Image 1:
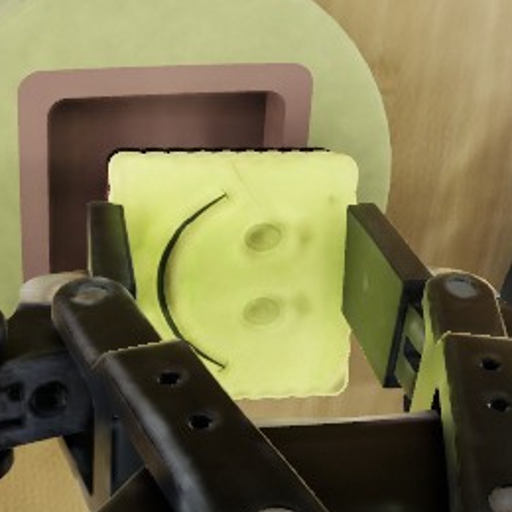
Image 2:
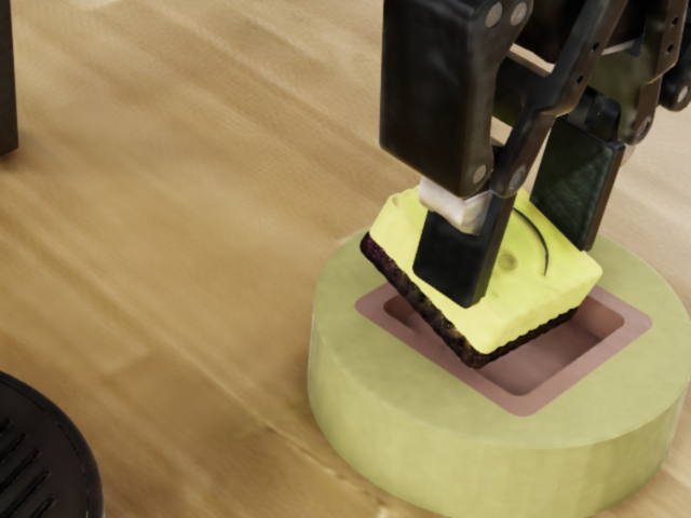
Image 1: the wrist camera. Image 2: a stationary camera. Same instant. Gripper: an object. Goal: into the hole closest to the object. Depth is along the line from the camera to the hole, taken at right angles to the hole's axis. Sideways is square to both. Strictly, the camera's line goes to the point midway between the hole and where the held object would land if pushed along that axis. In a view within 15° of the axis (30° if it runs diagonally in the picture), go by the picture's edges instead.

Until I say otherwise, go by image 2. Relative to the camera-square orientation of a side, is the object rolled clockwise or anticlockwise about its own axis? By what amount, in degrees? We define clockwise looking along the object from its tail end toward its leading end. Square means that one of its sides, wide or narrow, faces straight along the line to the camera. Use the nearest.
20° clockwise
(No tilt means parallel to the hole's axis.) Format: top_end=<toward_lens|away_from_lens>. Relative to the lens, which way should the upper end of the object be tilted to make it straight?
top_end=away_from_lens
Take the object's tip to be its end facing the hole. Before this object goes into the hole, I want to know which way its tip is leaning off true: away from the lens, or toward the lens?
Away from the lens
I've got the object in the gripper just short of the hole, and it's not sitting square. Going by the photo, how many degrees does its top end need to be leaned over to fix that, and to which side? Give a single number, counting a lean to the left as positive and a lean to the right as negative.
19°
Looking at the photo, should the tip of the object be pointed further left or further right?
It should be pointed further right.
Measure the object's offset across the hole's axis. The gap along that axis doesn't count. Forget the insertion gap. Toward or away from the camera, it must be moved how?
Away from the camera
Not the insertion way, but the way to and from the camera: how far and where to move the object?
3 mm farther from the camera
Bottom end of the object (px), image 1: (219, 262)
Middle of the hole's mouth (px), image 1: (166, 208)
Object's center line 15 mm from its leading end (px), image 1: (230, 276)
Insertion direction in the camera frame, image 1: [-0.14, -0.41, 0.90]
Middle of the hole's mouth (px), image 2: (504, 313)
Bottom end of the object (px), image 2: (466, 282)
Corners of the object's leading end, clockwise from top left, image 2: (353, 245), (462, 200), (576, 317), (472, 374)
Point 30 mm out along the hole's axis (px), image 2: (519, 233)
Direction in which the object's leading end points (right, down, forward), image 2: [-0.39, 0.66, 0.64]
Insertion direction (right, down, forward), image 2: [-0.08, 0.80, 0.60]
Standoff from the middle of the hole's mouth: 12 mm
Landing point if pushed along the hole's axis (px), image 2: (461, 313)
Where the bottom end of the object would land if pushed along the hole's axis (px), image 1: (205, 239)
